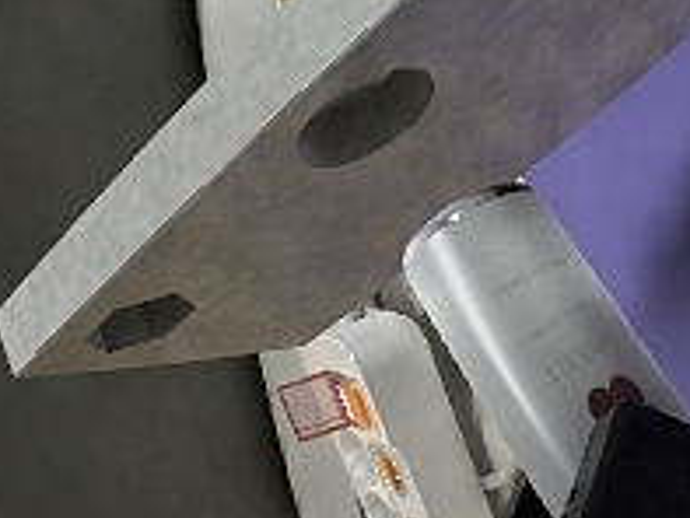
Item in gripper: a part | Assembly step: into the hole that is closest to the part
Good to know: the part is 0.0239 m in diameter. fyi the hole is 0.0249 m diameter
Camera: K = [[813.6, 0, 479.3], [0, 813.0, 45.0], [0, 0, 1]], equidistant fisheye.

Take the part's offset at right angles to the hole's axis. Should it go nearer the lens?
Yes

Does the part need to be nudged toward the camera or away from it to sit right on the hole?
Toward it

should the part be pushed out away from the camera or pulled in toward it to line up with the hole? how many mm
pulled in toward the camera, 4.9 mm

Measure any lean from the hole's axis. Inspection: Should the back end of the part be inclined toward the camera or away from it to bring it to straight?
The back end should be inclined 5° away from the camera.

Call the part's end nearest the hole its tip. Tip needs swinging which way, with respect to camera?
Toward the camera.

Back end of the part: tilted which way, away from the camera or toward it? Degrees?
Toward the camera, 5°

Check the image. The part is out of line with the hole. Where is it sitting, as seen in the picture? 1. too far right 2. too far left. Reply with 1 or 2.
1
